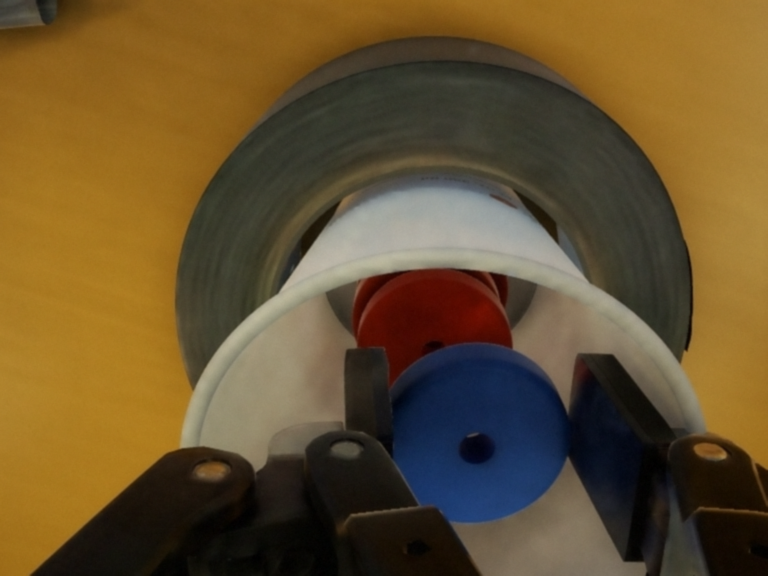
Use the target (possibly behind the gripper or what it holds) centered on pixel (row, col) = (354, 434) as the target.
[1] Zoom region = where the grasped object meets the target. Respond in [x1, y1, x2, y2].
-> [240, 196, 620, 576]
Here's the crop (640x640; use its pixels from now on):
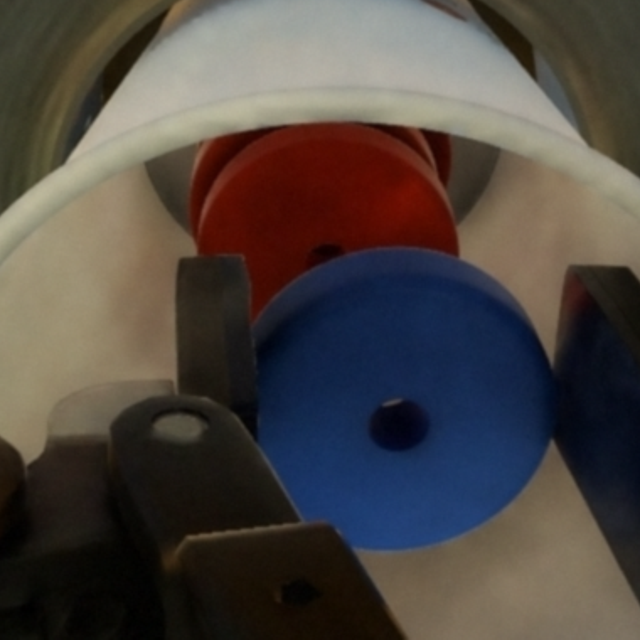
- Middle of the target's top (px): [328, 266]
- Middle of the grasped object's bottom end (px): [386, 379]
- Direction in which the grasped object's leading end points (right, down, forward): [-0.05, -0.39, 0.92]
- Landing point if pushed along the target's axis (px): [372, 257]
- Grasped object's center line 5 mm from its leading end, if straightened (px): [389, 403]

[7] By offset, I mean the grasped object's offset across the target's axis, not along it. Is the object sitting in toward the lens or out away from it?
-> in

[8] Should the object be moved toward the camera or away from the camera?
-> away from the camera

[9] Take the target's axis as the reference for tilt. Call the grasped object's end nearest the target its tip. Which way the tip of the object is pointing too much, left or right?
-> It points too much to the left.

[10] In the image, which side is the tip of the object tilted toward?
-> Left

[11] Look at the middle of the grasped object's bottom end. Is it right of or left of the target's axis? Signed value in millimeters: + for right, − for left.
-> 6.2

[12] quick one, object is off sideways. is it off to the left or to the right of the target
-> to the right
